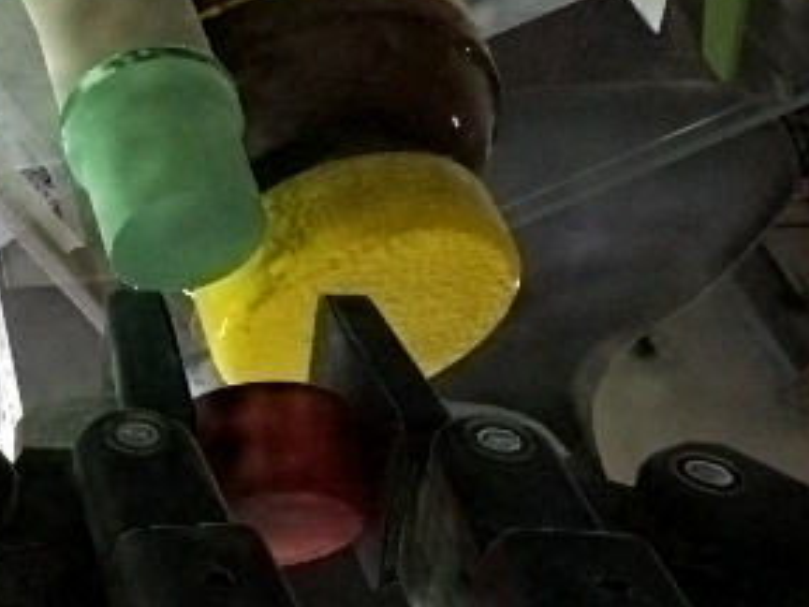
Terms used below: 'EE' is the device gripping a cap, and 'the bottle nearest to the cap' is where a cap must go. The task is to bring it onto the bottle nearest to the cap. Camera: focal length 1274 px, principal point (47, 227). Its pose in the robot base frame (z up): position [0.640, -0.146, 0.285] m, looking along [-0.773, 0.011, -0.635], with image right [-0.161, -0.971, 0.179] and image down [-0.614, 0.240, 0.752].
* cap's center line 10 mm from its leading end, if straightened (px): (278, 501)
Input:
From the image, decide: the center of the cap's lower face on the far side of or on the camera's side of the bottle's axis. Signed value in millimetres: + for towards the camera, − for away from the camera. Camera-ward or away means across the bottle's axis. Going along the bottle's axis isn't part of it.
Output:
-4.0
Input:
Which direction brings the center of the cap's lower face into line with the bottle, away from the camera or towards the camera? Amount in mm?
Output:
towards, 4.0 mm
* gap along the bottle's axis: 26.8 mm
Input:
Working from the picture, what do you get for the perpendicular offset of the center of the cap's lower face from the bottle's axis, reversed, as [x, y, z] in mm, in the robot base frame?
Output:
[3.9, 0.9, 0.0]
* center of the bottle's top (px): (189, 243)
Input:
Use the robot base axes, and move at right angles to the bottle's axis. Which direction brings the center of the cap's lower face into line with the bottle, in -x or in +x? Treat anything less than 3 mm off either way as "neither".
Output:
+x
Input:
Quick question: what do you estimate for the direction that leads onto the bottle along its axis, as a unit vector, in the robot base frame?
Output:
[0.00, 0.00, -1.00]
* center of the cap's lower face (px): (253, 428)
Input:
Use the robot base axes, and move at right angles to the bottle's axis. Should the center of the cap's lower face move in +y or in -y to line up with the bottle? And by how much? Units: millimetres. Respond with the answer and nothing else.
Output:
+y, 0.9 mm
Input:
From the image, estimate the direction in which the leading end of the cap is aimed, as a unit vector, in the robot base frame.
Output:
[0.03, -0.16, -0.99]
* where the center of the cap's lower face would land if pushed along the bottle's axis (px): (197, 259)
